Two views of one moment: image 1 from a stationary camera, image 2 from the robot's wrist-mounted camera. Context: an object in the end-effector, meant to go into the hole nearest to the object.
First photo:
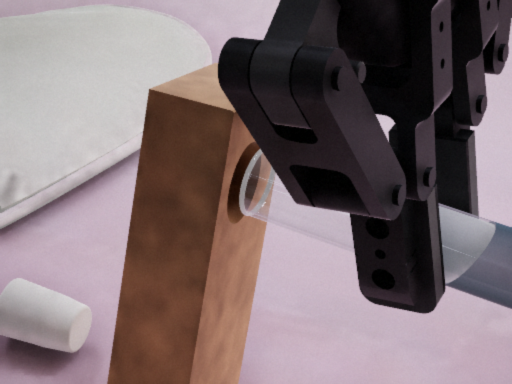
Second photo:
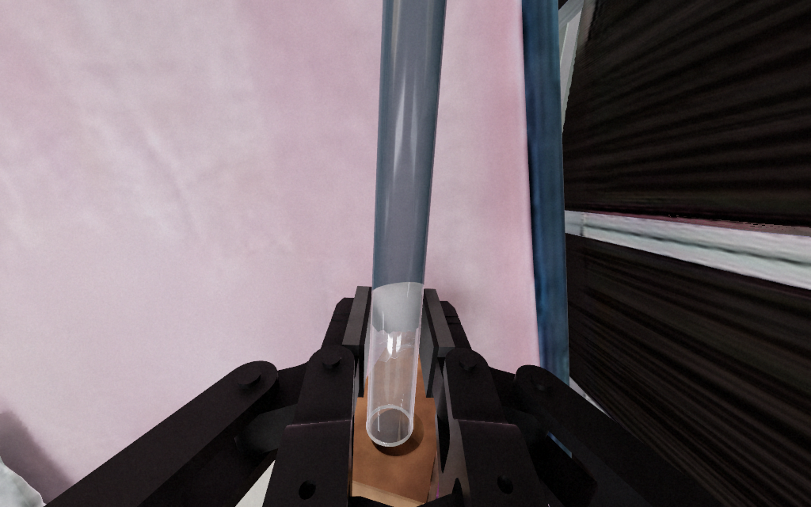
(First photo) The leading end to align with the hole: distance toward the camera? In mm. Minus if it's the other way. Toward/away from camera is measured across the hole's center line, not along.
2.9

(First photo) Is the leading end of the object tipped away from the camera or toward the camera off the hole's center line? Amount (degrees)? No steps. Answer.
3 deg away

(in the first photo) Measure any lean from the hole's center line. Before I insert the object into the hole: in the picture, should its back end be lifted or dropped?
Lifted

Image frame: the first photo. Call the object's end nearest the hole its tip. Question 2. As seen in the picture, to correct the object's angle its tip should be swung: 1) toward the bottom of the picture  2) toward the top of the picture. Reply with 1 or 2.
1
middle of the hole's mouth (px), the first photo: (244, 183)
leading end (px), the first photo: (255, 180)
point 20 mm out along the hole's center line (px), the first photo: (310, 201)
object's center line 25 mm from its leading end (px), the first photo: (335, 207)
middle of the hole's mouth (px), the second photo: (397, 429)
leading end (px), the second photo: (389, 425)
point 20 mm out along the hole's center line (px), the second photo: (396, 391)
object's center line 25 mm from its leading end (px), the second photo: (392, 375)
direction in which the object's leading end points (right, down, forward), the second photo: [-0.06, 0.98, 0.20]
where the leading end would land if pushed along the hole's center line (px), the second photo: (389, 429)
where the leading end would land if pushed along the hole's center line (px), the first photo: (249, 178)
